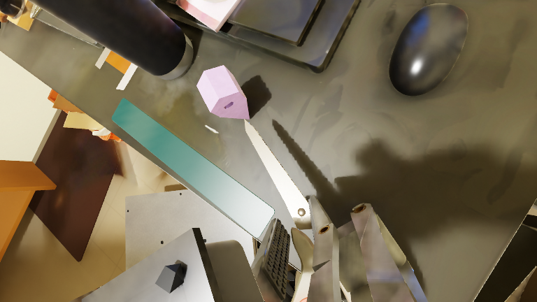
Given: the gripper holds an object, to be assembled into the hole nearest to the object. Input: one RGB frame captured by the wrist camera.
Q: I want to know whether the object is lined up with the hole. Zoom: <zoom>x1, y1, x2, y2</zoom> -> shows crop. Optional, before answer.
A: <zoom>180, 70, 280, 170</zoom>
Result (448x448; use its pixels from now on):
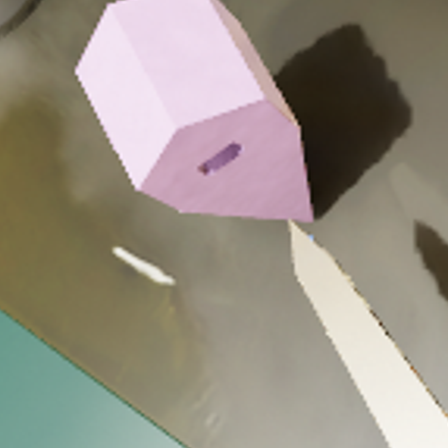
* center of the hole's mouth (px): (221, 159)
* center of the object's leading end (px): (291, 219)
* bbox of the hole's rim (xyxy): [195, 141, 246, 176]
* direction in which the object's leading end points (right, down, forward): [-0.44, -0.83, 0.35]
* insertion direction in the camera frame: [-0.48, -0.84, 0.24]
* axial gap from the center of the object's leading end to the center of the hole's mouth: 23 mm
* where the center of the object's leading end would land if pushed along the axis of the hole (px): (248, 143)
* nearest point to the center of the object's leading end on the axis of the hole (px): (263, 235)
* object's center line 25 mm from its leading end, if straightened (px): (340, 307)
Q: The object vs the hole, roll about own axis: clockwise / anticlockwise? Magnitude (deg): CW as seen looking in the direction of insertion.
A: Hard to tell from this view: probably between 30.0° clockwise and 11.0° anticlockwise. I'd look again from closer, or from another side.
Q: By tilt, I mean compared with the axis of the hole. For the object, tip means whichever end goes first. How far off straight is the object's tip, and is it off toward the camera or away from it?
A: 6.1°, away from the camera
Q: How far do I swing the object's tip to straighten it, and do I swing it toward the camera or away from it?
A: 6.1°, toward the camera
